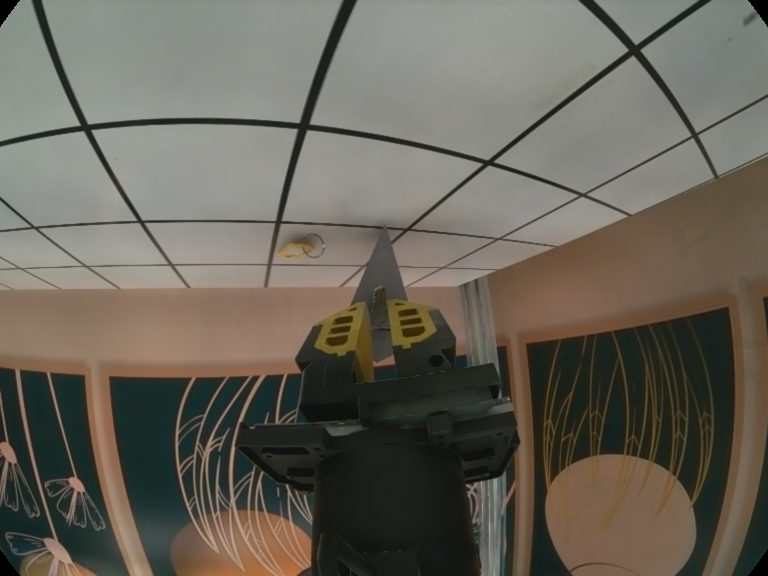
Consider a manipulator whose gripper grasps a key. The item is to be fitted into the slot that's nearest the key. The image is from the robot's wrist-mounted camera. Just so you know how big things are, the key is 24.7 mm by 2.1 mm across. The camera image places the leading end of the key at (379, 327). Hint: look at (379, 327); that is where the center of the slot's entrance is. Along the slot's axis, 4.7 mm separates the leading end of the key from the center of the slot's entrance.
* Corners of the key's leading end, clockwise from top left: (364, 328), (394, 323), (394, 325), (364, 331)
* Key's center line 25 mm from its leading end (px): (379, 310)
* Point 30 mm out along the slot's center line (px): (379, 322)
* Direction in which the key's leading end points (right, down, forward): [-0.01, 0.51, 0.86]
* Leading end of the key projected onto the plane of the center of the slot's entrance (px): (379, 327)
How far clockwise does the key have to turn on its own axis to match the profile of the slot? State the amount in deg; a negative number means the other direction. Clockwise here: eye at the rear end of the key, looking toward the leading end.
14
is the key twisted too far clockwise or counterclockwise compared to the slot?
counterclockwise
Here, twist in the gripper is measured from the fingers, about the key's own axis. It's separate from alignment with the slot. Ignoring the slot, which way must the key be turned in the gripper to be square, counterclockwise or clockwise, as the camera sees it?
It must be turned clockwise in the gripper.
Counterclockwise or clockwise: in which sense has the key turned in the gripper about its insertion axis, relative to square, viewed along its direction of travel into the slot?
Counterclockwise
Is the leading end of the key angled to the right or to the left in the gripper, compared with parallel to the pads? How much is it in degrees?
6° left
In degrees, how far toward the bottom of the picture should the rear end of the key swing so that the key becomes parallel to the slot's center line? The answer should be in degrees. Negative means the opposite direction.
19
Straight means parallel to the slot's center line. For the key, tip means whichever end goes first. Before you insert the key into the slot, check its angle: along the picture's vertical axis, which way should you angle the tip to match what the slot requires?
Up
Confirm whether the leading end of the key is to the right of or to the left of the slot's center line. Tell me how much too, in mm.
0.1 mm right
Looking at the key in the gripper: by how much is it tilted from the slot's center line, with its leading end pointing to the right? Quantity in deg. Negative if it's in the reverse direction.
1
